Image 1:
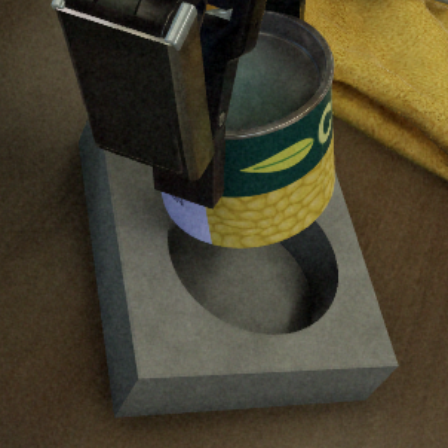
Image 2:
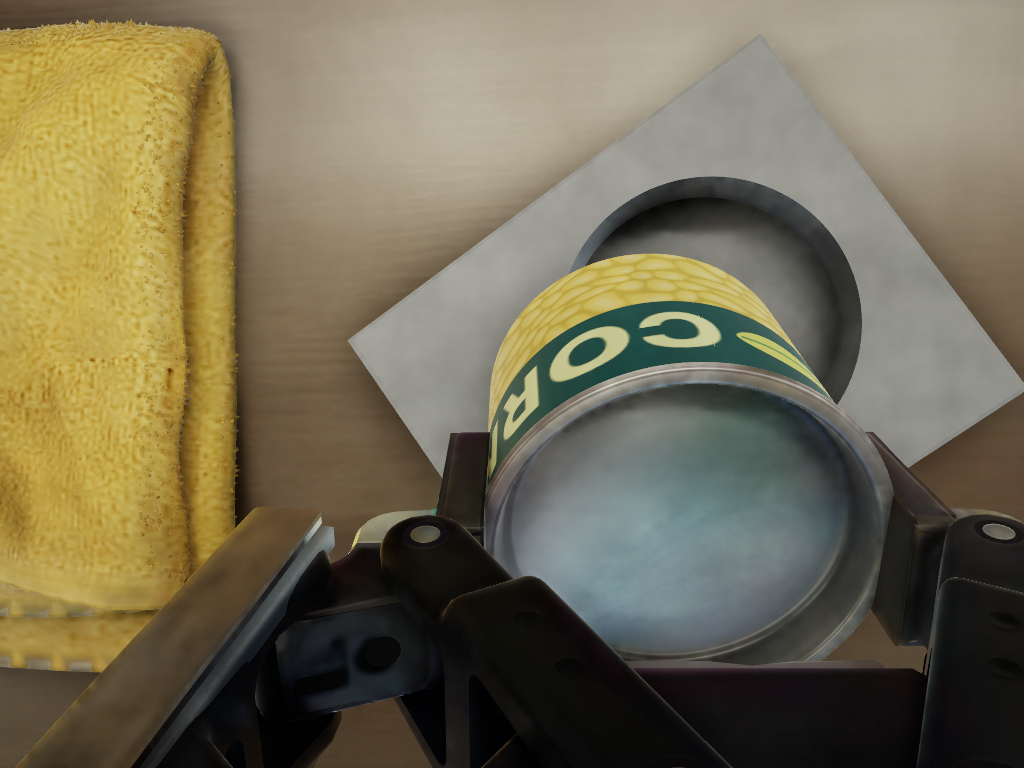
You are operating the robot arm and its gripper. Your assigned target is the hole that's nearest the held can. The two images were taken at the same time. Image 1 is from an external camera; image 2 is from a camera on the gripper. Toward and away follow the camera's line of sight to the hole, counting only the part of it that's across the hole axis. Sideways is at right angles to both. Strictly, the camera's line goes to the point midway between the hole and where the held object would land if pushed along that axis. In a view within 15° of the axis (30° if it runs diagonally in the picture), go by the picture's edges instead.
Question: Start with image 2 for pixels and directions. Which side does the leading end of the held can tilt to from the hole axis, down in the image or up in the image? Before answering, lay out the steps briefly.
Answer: Leading end at (639, 396)
50 mm back along its center line: (678, 534)
If it were straight, that would be at (638, 404)
The difference has a component of 132.5 px down in the image
At about 6.21 px/mm, that's 132.5 / 6.21 = 21.3 mm
Its rear end leans asin(21.3 / 50) = 25° that way, so its leading end points up in the image
So: Up
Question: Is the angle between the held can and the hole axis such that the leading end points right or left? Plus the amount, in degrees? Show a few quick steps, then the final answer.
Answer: Leading end at (639, 396)
50 mm back along its center line: (678, 534)
If it were straight, that would be at (638, 404)
The difference has a component of 40.9 px right
At about 6.31 px/mm, that's 40.9 / 6.31 = 6.5 mm
Its rear end leans asin(6.5 / 50) = 7° that way, so its leading end points left
So: 7° left
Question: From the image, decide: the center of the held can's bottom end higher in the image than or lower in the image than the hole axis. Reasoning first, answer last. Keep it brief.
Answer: Leading end at (639, 396), hole at (706, 325)
Gap along the axis ≈ 15.4 mm
Pushed straight in, it lands at (639, 394)
Its miss has a component of 69.5 px down in the image
Scale that way ≈ 4.36 px/mm
Offset = 69.5 / 4.36 = 15.9 mm
So: Lower
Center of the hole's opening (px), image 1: (256, 253)
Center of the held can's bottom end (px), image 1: (248, 181)
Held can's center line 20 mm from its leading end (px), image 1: (243, 143)
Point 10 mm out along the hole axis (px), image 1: (266, 238)
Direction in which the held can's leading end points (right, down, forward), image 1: [0.01, 0.70, 0.71]
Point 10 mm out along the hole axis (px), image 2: (710, 322)
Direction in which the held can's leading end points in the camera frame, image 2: [0.00, -0.44, 0.90]
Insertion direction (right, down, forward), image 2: [0.15, -0.01, 0.99]
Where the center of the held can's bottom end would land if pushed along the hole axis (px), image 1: (234, 206)
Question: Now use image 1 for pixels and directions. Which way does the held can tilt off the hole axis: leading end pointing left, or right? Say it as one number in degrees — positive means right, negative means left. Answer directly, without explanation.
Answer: 25
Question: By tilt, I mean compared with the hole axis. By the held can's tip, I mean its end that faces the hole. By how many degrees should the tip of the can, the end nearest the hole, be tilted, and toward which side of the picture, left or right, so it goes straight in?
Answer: 25° to the left
